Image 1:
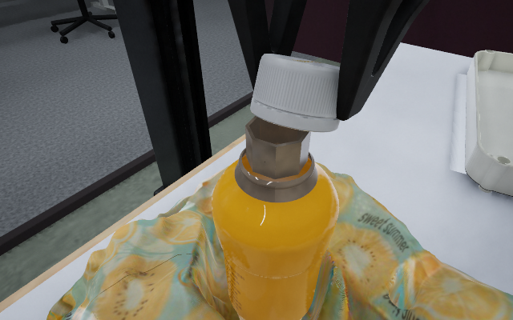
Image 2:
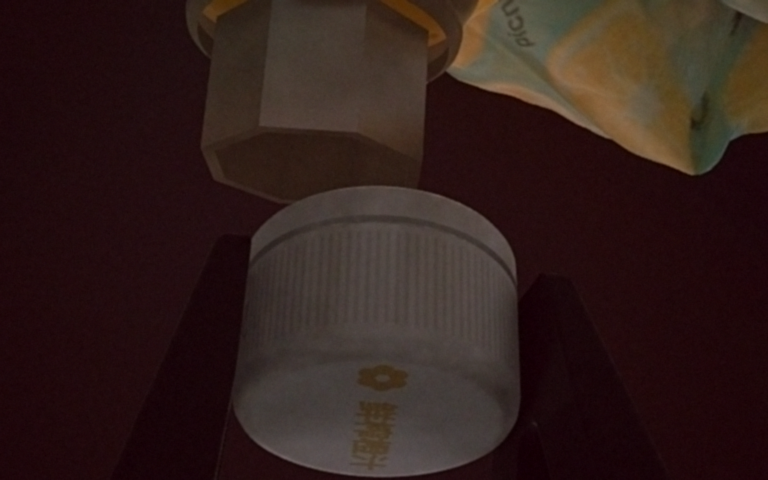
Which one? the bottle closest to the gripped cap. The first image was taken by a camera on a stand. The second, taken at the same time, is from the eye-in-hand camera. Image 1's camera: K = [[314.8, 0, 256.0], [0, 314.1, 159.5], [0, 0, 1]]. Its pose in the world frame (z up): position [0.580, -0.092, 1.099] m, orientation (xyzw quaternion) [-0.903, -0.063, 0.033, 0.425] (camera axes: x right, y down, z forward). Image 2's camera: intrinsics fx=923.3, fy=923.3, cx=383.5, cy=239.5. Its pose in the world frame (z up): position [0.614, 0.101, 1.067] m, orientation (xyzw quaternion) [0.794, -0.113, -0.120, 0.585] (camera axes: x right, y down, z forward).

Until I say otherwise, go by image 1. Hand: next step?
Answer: Swing the gripped cap's back end 9° left and 19° towards the camera, pivoting on its leading end. Shift the gripped cap 5.5 mm left and 8.4 mm away from the camera. Then slide it straight on.
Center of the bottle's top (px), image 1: (278, 127)
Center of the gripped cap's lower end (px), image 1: (293, 117)
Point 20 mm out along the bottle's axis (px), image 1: (280, 79)
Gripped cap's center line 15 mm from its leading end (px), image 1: (303, 74)
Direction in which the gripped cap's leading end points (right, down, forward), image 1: [-0.18, 0.91, 0.37]
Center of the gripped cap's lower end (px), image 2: (380, 272)
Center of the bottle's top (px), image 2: (313, 171)
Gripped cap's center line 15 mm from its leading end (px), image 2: (376, 387)
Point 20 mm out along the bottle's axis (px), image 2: (298, 345)
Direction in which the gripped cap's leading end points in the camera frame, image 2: [0.02, -0.79, 0.61]
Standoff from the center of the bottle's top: 9.8 mm
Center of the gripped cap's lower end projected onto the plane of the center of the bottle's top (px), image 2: (385, 192)
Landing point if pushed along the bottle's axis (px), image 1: (291, 140)
